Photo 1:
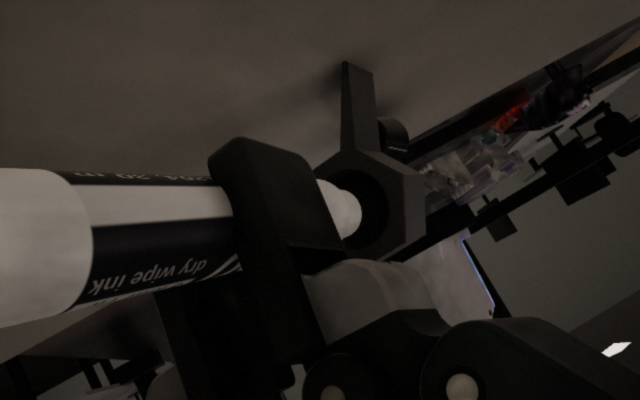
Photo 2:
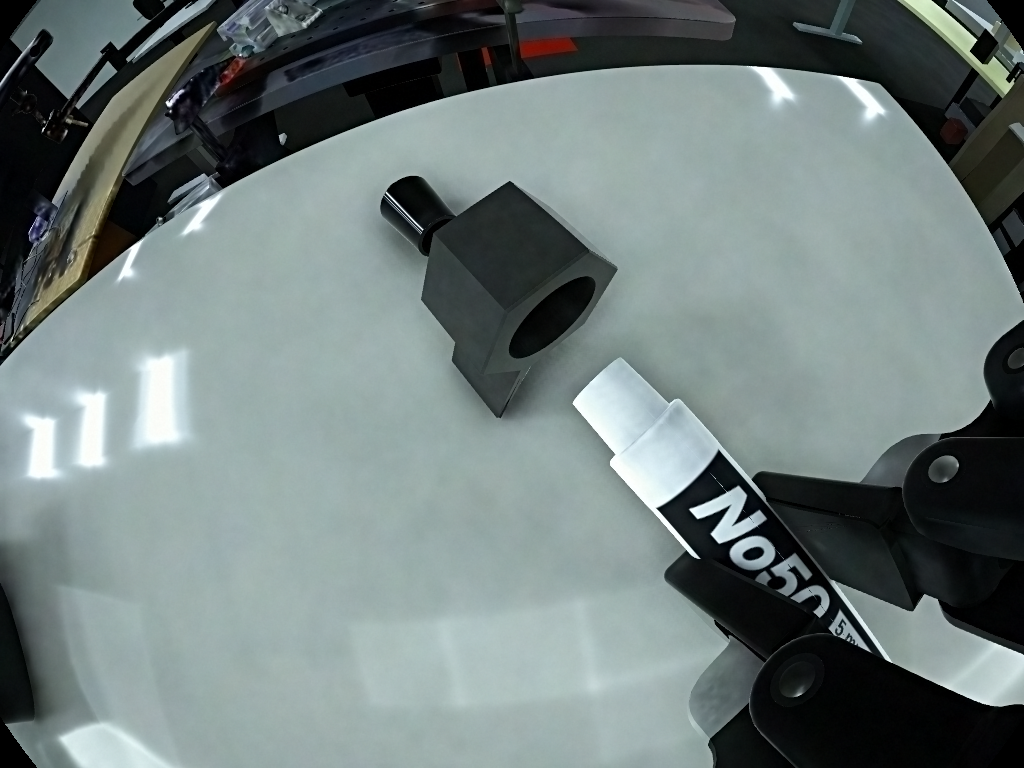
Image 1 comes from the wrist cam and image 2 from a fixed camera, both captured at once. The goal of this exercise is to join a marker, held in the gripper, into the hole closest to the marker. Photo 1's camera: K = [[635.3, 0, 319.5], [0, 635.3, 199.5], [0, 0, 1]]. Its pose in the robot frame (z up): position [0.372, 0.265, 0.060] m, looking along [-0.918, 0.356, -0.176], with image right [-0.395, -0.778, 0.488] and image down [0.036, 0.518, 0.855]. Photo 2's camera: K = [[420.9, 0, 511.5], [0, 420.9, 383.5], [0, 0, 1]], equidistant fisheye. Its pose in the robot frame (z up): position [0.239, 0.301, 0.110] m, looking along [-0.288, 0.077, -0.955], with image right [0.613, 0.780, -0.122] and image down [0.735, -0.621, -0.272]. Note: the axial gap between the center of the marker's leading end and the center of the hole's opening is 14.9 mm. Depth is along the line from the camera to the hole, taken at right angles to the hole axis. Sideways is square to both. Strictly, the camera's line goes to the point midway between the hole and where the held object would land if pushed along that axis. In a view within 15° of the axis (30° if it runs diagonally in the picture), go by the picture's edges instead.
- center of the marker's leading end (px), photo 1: (339, 213)
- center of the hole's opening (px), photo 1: (349, 209)
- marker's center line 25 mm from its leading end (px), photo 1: (289, 218)
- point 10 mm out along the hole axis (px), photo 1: (336, 211)
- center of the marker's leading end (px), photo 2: (597, 381)
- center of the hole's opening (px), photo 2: (553, 319)
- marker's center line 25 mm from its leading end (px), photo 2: (691, 483)
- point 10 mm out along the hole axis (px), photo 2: (588, 356)
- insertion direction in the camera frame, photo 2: [-0.61, -0.74, 0.29]
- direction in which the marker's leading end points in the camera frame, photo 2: [-0.65, -0.72, 0.24]
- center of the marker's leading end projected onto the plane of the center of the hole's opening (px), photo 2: (544, 322)
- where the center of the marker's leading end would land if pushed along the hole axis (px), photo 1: (359, 210)
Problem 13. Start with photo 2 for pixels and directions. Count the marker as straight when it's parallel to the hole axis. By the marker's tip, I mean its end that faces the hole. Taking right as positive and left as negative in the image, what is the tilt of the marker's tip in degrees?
-2°
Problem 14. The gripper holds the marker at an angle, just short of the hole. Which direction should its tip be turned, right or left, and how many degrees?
Right, 2 degrees
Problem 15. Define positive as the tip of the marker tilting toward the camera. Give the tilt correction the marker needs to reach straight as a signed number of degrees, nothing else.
-3
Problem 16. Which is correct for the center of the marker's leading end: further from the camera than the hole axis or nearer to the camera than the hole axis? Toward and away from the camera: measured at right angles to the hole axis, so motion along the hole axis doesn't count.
nearer
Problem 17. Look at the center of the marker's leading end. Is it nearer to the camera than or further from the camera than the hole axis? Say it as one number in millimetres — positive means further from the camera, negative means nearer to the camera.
-2
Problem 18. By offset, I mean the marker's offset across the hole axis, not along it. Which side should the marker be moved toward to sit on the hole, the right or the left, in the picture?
right
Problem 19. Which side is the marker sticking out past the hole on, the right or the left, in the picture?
left
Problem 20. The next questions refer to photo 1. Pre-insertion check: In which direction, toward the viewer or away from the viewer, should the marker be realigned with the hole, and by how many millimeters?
Away from the viewer, 3 mm
